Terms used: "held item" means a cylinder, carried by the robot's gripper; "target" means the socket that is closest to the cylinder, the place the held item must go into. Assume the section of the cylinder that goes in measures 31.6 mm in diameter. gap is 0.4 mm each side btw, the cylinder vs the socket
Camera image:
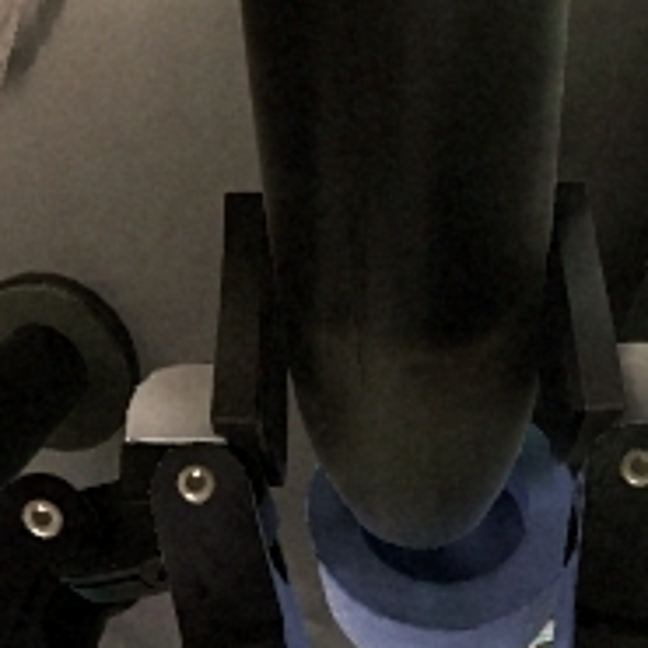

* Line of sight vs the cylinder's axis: 34.4°
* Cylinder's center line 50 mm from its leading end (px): (412, 306)
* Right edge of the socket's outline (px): (530, 504)
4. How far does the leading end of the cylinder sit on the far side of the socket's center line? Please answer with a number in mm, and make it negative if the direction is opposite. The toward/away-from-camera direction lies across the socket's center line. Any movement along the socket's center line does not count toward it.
-0.5
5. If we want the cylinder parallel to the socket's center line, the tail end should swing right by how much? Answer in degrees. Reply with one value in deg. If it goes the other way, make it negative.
+0.8
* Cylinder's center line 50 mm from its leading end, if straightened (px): (416, 348)
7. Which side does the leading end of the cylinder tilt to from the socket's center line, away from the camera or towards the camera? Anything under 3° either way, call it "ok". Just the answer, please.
Towards
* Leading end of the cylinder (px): (420, 496)
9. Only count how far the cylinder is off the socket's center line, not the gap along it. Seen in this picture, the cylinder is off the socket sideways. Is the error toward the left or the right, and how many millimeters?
Toward the left, 4.1 mm
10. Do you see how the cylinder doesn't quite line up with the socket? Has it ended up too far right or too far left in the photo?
It's ended up too far left.
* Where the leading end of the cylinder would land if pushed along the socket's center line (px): (420, 507)
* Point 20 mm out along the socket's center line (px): (443, 458)
